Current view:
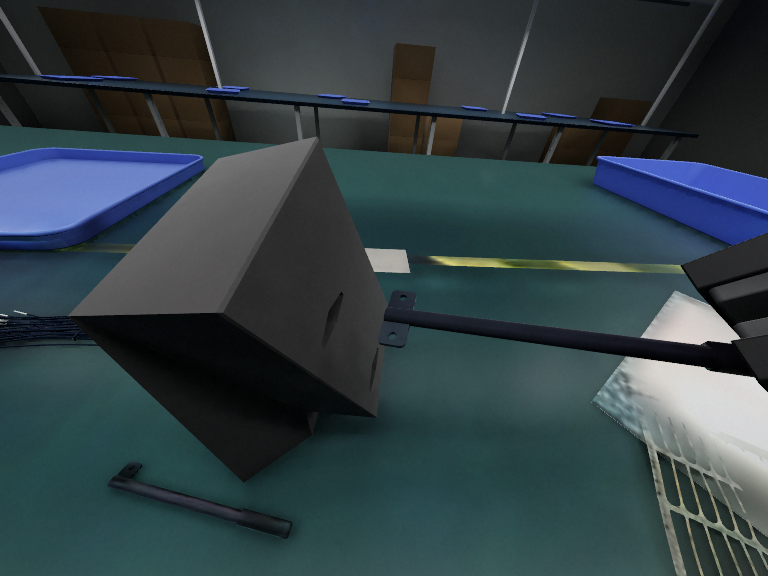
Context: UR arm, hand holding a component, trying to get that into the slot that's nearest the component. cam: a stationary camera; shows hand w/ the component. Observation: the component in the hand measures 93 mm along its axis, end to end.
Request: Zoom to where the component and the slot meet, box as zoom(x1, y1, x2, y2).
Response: zoom(260, 176, 660, 576)
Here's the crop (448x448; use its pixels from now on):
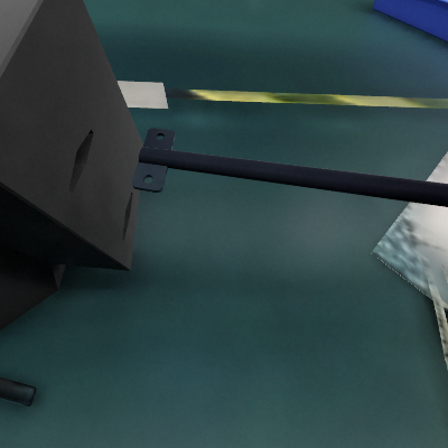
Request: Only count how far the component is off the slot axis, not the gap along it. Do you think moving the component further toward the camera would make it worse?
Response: Yes
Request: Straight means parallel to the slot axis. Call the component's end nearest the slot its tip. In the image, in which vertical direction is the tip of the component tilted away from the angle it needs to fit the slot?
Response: Up
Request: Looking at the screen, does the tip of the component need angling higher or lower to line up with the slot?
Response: Lower
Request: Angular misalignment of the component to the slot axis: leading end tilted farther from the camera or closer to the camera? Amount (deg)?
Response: Farther, 1°
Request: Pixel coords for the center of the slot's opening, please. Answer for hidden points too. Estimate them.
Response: (81, 157)
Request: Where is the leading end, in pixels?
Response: (140, 155)
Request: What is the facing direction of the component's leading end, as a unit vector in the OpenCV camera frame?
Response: [-0.95, -0.09, 0.29]
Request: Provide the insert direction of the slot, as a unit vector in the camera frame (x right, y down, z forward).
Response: [-0.97, 0.04, 0.26]
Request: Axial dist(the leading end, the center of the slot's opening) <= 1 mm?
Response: No
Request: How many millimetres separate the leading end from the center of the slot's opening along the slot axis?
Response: 18.2 mm
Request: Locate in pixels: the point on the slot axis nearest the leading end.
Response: (144, 156)
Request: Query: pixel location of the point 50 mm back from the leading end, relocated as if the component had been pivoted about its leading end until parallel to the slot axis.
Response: (374, 151)
